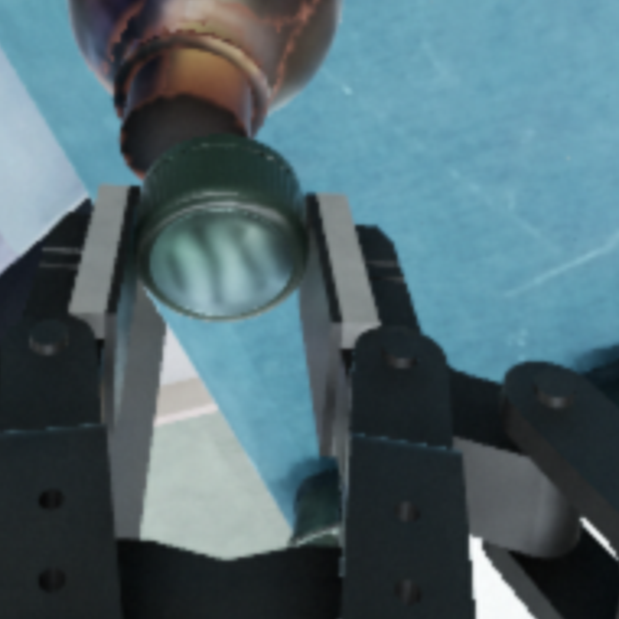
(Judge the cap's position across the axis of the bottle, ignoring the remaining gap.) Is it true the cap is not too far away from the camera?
Yes
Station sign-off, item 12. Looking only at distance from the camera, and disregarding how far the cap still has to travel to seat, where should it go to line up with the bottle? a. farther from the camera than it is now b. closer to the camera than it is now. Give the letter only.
a
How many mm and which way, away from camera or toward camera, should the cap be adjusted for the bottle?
2.9 mm away from the camera.
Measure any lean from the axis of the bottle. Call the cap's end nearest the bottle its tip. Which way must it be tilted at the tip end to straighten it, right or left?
right
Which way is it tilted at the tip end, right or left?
left
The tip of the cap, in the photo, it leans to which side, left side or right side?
left
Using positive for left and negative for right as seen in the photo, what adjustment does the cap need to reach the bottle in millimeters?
+7.8 mm
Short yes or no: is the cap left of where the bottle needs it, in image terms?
No
